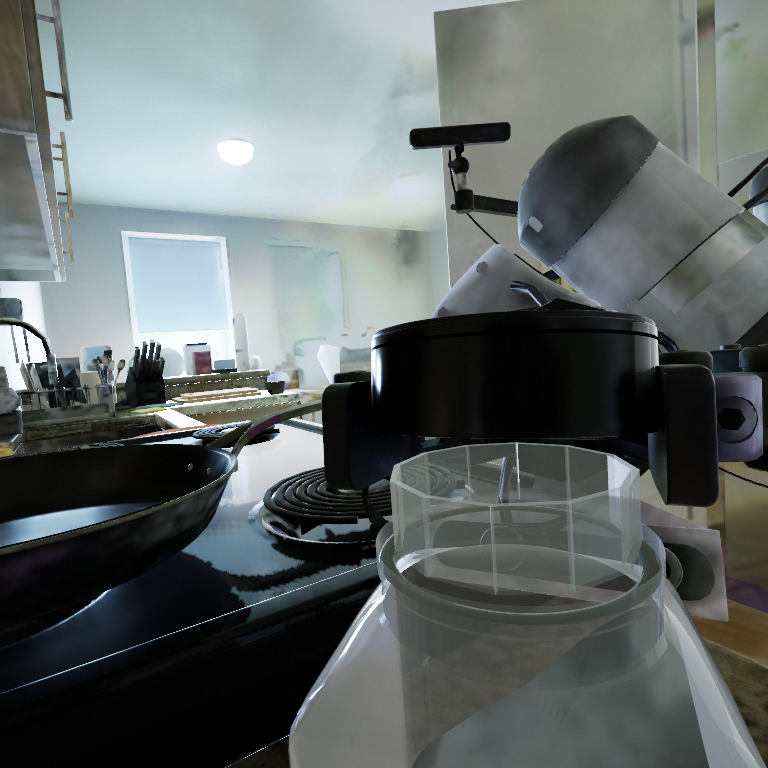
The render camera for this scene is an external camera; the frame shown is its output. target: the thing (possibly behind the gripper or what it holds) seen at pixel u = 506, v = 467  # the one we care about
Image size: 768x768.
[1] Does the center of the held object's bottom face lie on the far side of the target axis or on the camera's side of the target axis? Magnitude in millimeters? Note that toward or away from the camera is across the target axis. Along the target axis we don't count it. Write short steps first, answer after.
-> Bottom at (506, 428), target at (506, 467)
Gap along the axis ≈ 8.2 mm
Pushed straight on, it lands at (508, 467)
Its miss has a component of 0.3 px towards the camera
Scale that way ≈ 1.25 px/mm
Offset = 0.3 / 1.25 = 0.2 mm
So: Camera's side, 0.2 mm
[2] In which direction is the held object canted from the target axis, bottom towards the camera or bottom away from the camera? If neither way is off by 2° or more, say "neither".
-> Towards
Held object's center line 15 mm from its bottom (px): (504, 355)
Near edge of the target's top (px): (508, 507)
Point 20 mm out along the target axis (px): (501, 370)
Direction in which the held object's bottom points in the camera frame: [0.02, 1.00, -0.03]
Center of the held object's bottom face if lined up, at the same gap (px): (504, 428)
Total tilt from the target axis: 7°
